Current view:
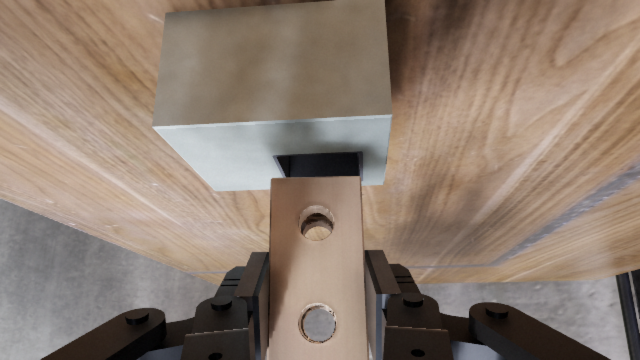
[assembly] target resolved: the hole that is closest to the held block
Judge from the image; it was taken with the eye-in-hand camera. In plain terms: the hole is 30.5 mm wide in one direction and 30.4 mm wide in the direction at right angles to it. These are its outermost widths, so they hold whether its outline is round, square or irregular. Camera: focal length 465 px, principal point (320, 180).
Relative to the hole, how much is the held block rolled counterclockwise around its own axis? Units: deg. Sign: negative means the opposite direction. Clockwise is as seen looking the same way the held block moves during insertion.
-4

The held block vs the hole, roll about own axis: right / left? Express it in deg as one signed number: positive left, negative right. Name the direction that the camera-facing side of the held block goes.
-4

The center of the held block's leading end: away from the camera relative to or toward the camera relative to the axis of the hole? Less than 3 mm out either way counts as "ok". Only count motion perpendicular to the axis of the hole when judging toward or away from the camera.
toward

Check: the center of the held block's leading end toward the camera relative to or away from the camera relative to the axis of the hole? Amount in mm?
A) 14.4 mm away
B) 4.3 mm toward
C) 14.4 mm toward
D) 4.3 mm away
C

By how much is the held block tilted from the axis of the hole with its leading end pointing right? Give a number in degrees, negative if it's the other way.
0

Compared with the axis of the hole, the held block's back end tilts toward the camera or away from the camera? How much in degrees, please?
away, 1°
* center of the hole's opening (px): (321, 169)
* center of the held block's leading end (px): (317, 189)
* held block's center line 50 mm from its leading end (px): (318, 337)
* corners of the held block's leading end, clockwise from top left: (270, 177), (361, 175), (356, 200), (279, 201)
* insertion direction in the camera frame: [-0.01, -0.94, 0.33]

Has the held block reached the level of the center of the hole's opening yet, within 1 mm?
no
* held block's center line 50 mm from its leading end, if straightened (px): (318, 337)
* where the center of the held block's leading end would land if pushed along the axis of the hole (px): (316, 155)
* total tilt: 1°
